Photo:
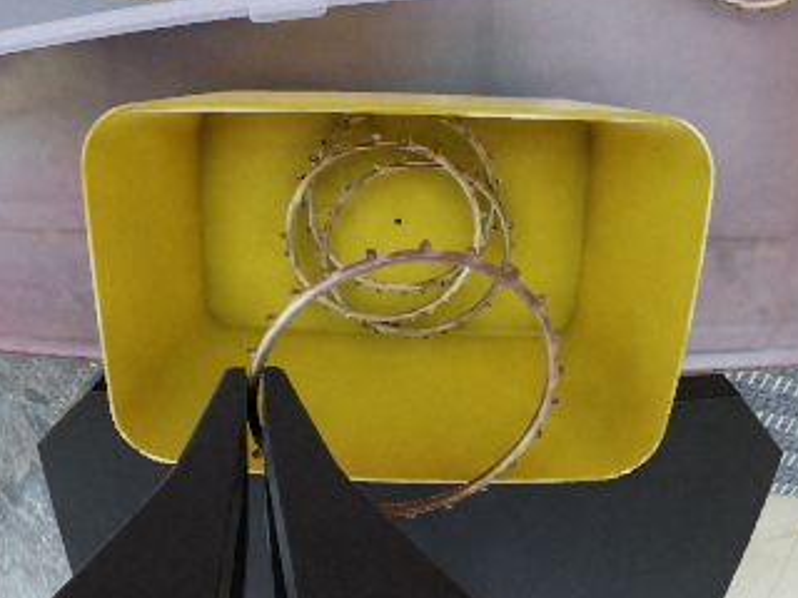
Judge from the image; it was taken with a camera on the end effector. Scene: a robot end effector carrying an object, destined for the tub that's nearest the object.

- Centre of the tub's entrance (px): (395, 315)
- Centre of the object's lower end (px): (406, 394)
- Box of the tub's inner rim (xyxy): [84, 111, 714, 472]
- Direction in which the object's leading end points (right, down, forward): [-0.01, -0.27, 0.96]
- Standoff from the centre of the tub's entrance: 2.1 cm
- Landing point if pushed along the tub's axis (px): (405, 341)
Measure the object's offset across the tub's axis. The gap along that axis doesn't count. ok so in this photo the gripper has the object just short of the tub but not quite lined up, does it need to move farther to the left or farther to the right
farther to the left
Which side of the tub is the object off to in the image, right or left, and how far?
Right, 2 mm
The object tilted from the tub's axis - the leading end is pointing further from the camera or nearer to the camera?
Nearer
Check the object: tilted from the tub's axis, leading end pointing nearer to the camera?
Yes
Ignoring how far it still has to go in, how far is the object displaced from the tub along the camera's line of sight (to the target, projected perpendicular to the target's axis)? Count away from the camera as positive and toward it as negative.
+6 mm
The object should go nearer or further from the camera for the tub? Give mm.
Nearer, 6 mm.
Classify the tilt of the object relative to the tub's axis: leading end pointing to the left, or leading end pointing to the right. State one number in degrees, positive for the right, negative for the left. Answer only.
-10
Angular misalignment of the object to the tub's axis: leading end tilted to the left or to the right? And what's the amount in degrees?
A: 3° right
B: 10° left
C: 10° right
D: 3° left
B
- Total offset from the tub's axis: 0.6 cm
